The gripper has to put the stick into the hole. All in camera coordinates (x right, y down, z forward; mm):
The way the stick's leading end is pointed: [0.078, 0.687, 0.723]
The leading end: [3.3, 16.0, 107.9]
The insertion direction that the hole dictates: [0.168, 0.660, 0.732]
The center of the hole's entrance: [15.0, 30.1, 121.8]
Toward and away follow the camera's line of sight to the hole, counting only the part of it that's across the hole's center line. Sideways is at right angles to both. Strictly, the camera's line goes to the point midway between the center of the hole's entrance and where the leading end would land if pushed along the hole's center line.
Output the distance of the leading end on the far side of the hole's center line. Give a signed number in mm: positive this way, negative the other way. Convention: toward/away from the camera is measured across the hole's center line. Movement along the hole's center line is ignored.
+2.3
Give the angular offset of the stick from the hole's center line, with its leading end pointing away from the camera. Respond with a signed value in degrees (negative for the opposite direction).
-0.8
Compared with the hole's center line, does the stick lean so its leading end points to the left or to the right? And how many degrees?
Left, 5.3°
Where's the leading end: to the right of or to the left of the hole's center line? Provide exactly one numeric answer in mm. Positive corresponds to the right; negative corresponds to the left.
-7.9
